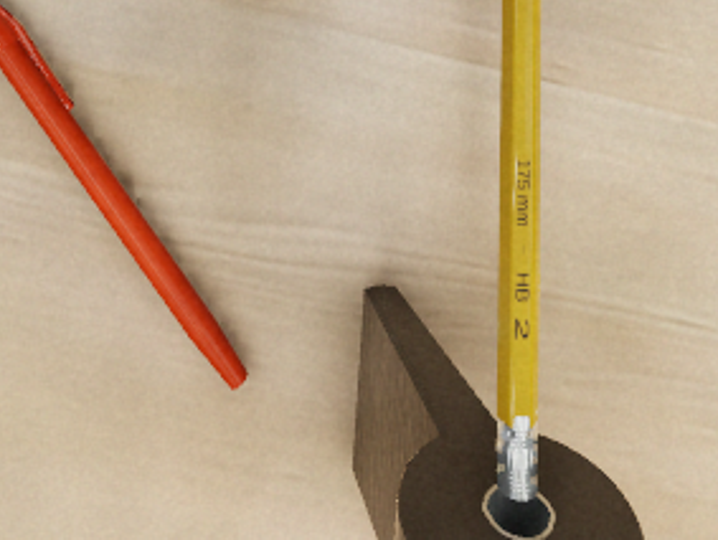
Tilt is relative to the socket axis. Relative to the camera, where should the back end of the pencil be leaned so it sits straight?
Toward the camera
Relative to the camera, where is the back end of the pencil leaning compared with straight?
Away from the camera
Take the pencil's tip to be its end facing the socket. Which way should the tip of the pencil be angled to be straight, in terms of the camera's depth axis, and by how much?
Away from the camera, 4°
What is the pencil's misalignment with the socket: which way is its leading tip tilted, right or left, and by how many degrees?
Right, 3 degrees
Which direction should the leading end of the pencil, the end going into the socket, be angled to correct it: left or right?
left
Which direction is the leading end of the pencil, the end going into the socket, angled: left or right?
right
